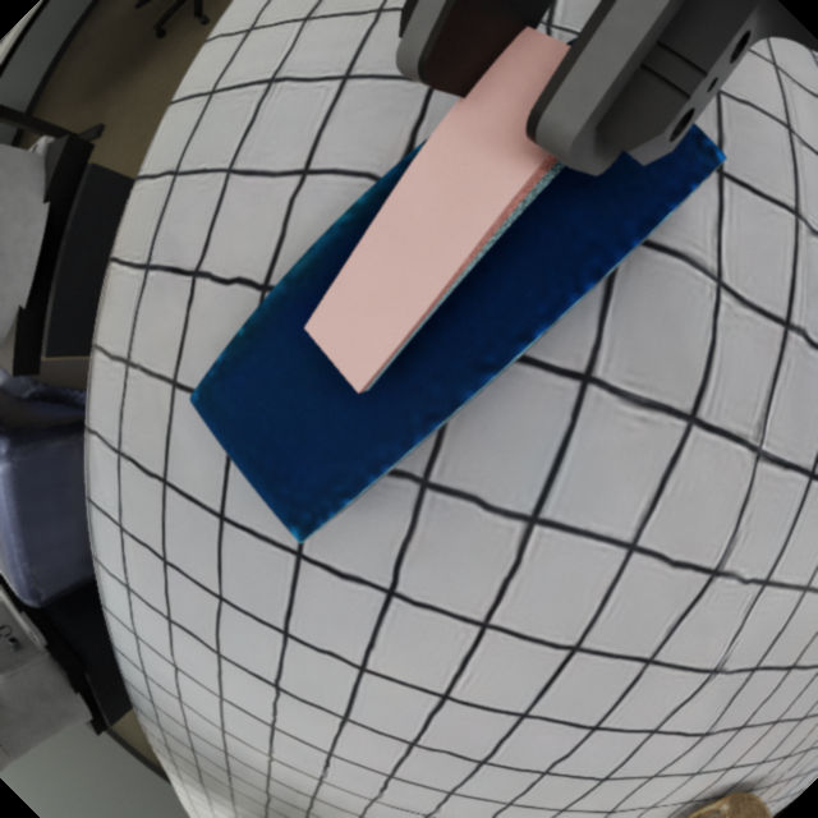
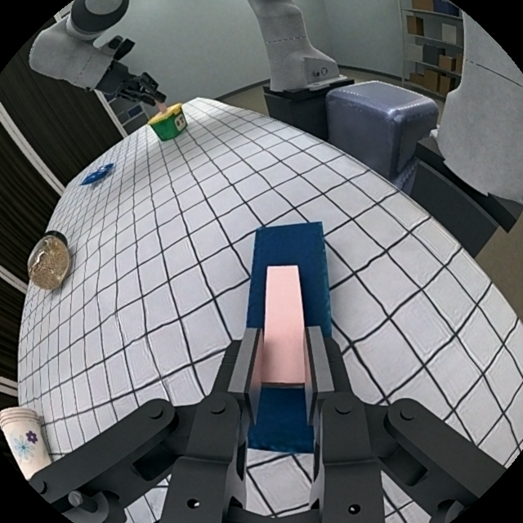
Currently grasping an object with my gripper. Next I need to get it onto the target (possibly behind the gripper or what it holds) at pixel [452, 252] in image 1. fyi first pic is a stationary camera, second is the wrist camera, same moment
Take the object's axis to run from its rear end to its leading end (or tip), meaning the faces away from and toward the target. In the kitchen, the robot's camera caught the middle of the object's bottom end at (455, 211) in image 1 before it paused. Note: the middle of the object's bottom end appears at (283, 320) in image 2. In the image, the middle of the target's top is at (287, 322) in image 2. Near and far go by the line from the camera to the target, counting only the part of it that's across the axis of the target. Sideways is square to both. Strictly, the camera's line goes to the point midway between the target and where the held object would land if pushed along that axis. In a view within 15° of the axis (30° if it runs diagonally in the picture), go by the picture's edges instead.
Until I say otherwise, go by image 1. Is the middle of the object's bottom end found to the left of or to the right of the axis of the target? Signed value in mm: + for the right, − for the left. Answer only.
3.2

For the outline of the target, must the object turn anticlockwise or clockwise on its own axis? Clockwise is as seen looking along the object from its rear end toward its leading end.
Clockwise

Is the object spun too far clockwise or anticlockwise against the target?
anticlockwise

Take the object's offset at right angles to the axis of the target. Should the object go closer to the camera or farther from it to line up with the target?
Closer

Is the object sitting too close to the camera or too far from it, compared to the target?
Too far

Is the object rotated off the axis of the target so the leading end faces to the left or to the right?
Right

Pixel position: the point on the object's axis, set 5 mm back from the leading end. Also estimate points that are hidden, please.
(445, 203)

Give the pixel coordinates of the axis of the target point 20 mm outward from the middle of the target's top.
(438, 219)

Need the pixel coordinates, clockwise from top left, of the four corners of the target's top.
(186, 399), (581, 32), (731, 157), (298, 548)

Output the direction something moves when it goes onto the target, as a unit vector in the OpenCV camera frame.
[0.22, -0.11, 0.97]

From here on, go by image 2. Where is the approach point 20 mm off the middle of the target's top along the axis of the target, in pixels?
(282, 312)

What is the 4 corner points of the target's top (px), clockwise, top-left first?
(255, 226), (322, 220), (329, 454), (233, 447)

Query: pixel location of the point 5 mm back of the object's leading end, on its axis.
(283, 316)

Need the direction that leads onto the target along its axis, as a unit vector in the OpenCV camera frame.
[0.24, 0.53, 0.82]

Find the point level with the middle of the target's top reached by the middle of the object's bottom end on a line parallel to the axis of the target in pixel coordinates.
(287, 328)

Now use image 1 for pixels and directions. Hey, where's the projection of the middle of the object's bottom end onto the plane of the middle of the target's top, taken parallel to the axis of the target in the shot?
(463, 240)

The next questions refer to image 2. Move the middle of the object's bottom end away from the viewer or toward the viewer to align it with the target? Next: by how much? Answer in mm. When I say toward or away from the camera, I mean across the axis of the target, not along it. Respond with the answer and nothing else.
3.5 mm away

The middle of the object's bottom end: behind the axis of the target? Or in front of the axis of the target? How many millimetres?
3.5 mm in front
